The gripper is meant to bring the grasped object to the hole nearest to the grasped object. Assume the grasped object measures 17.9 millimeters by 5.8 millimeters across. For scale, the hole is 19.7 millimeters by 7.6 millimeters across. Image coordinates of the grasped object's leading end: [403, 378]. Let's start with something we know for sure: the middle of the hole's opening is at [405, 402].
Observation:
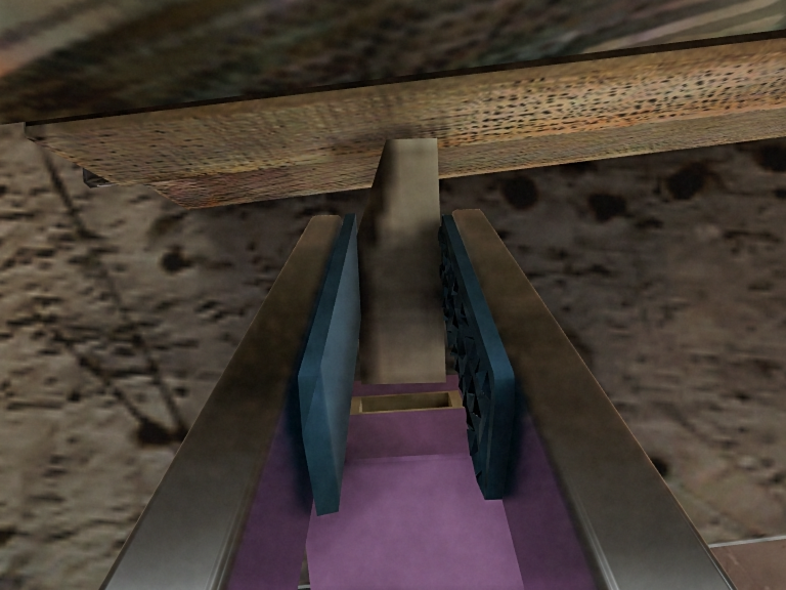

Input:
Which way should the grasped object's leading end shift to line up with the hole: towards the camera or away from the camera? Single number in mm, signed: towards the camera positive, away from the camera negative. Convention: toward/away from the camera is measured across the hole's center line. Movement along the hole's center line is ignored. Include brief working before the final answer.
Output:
Leading end at [403, 378], hole at [405, 402]
Gap along the axis ≈ 5.1 mm
Pushed straight in, it lands at [404, 400]
Its miss has a component of 1.4 px away from the camera
Scale that way ≈ 1.86 px/mm
Offset = 1.4 / 1.86 = 0.8 mm
So: 0.8
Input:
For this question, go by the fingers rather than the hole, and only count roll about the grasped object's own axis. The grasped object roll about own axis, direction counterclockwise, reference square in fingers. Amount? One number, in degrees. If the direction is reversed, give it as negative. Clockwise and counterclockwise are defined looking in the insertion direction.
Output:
-1
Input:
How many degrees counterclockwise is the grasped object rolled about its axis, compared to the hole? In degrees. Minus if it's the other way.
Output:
-1
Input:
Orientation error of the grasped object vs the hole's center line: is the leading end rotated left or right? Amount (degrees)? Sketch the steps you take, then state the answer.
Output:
Leading end at [403, 378]
30 mm back along its center line: [397, 240]
If it were straight, that would be at [394, 240]
The difference has a component of 3.1 px right
At about 4.86 px/mm, that's 3.1 / 4.86 = 0.6 mm
Its back end leans asin(0.6 / 30) = 1° that way, so its leading end points left
So: Left, 1°
